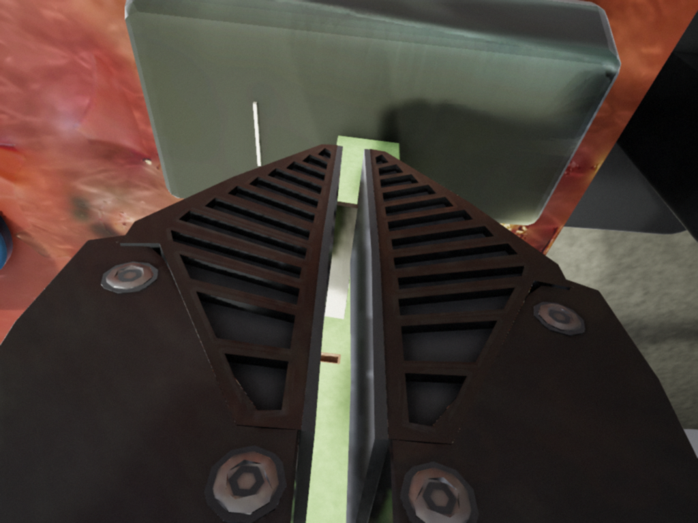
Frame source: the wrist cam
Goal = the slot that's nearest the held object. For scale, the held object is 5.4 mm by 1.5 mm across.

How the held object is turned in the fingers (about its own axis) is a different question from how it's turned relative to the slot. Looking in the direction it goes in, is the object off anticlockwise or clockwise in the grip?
clockwise

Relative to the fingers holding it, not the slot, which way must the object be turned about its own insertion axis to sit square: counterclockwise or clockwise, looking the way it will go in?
Counterclockwise

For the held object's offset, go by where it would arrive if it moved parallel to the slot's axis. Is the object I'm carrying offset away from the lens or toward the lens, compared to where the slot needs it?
It's offset away from the lens.

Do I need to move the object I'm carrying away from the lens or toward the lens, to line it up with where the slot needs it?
I need to move it toward the lens.

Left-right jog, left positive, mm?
0.8 mm

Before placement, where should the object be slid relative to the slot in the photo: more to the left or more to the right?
It should be slid more to the left.

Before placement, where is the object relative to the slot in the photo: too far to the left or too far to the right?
It's too far to the right.

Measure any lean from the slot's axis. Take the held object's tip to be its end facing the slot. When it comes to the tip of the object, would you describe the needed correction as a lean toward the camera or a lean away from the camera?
Away

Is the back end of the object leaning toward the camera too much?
No

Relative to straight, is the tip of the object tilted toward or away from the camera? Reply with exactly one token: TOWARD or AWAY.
TOWARD
